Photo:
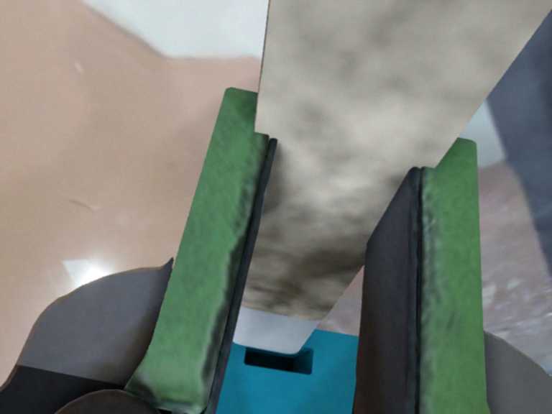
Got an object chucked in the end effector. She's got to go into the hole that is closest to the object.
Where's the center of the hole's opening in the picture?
(279, 356)
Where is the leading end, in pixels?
(265, 338)
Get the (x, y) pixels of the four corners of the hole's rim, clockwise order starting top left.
(247, 337), (314, 348), (311, 375), (243, 364)
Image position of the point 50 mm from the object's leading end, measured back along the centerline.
(285, 285)
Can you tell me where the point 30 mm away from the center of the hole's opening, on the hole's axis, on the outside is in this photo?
(298, 344)
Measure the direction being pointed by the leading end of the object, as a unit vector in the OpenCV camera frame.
[-0.12, 0.51, 0.85]
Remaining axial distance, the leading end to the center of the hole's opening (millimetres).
Can't tell exactly when looking along the axis: probably 0 to 15 mm. A look from the side would settle it.
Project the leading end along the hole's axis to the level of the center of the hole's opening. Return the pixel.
(263, 339)
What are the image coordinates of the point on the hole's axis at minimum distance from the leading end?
(281, 355)
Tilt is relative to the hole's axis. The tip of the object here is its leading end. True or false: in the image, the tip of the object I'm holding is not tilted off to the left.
True
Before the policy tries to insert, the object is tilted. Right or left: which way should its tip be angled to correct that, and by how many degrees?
Left, 3 degrees
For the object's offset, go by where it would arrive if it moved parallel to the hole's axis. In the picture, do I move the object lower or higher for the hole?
Move it lower in the picture.
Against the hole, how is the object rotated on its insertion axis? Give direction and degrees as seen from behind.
Clockwise 2°
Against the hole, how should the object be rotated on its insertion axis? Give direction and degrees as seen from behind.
Anticlockwise 2°
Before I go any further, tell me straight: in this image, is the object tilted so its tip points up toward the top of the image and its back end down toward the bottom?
No
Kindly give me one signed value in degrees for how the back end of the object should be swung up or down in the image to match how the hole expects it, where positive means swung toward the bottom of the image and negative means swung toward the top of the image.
+6°
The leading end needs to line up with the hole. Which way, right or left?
Right
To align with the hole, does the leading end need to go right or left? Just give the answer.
Right
